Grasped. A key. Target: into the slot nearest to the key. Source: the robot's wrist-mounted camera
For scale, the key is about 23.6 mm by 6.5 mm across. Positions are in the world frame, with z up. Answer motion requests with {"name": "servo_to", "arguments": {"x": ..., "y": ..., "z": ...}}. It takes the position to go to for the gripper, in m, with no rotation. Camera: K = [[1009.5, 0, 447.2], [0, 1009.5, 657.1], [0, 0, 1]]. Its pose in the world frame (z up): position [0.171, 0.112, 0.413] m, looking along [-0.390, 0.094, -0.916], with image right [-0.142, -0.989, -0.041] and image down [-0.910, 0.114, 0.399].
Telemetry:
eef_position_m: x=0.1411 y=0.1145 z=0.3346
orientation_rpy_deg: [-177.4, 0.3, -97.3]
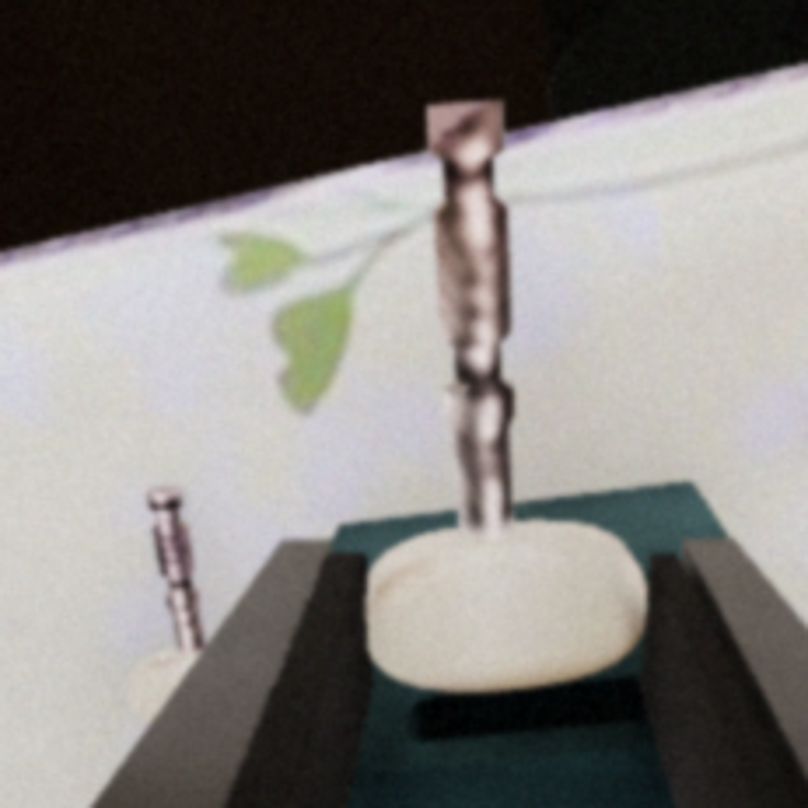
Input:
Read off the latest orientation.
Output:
[-177.4, 0.3, -97.3]
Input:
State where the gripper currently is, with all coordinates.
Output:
x=0.1411 y=0.1145 z=0.3346
